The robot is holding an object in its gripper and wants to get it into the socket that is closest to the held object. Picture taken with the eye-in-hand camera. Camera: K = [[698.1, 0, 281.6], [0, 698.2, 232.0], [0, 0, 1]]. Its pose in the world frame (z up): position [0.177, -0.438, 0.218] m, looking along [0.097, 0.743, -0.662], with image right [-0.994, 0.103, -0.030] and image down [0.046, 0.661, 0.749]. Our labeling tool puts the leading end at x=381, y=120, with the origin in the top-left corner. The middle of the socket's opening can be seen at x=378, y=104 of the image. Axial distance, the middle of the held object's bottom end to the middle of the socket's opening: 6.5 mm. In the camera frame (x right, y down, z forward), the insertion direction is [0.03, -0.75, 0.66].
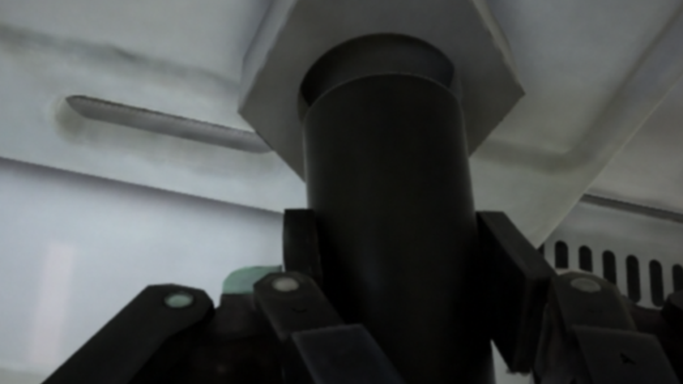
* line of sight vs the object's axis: 54 degrees
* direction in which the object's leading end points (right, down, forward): [-0.01, -0.89, 0.46]
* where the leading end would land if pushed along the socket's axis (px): x=379, y=105
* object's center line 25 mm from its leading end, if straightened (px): x=388, y=188
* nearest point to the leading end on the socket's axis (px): x=380, y=120
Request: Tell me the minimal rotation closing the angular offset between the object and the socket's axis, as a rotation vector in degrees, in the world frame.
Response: [14, 0, 0]
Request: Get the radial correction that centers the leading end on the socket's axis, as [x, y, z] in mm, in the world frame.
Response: [0.3, -0.2, 0.0]
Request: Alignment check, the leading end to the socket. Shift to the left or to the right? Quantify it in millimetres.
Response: 0.3 mm left
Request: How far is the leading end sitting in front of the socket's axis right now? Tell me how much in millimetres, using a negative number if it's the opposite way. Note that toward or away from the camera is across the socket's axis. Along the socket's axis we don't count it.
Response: -0.2
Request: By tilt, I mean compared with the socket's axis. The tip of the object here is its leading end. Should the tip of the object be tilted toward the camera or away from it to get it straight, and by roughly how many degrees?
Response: Away from the camera, 14°
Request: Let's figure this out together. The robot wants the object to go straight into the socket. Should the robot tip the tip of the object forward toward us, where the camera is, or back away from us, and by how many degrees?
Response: Back away from us, 14 degrees.
